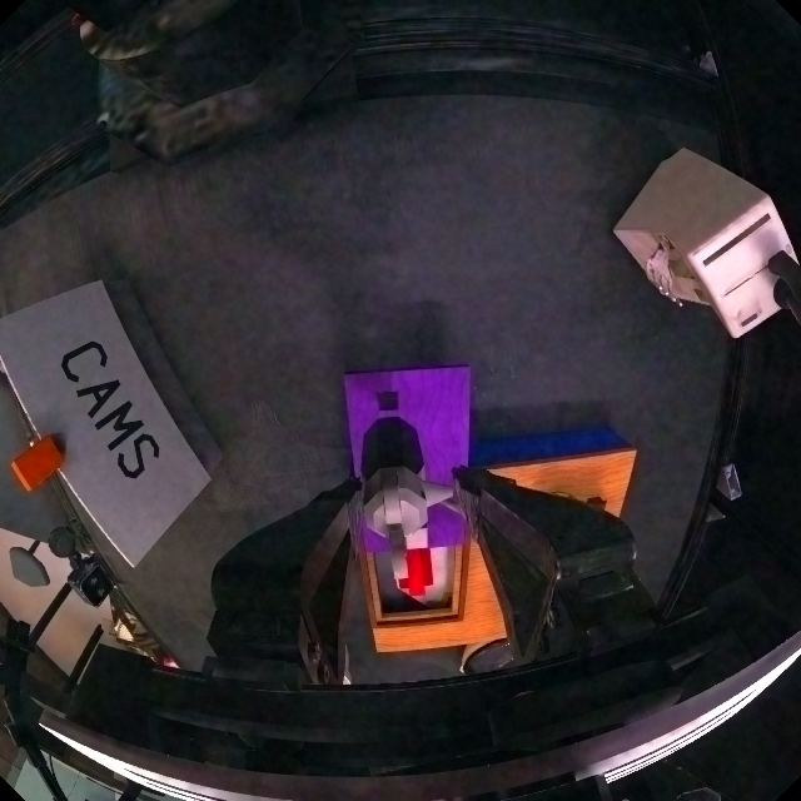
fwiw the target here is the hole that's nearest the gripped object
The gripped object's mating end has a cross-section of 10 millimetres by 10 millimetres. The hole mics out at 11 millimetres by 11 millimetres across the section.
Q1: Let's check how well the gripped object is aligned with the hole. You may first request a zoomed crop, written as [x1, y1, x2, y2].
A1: [320, 330, 450, 460]
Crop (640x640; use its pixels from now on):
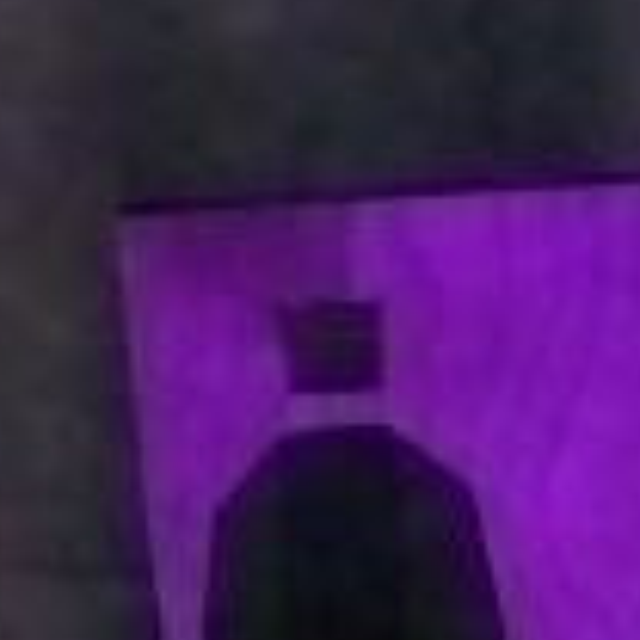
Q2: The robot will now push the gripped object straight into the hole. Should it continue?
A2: Not yet. Turn the gripped object 2 deg clockwise, as seen from its rear end. Shift the gripped object 6 mm closer to the camera. Then slide it straight in.
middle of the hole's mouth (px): (335, 348)
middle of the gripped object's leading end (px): (341, 453)
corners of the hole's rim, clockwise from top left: (282, 305), (381, 298), (386, 390), (289, 396)
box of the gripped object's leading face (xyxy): [301, 416, 380, 489]
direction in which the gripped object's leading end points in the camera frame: [-0.05, -0.34, 0.94]
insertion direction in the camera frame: [-0.06, -0.35, 0.93]
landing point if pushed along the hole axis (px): (337, 397)
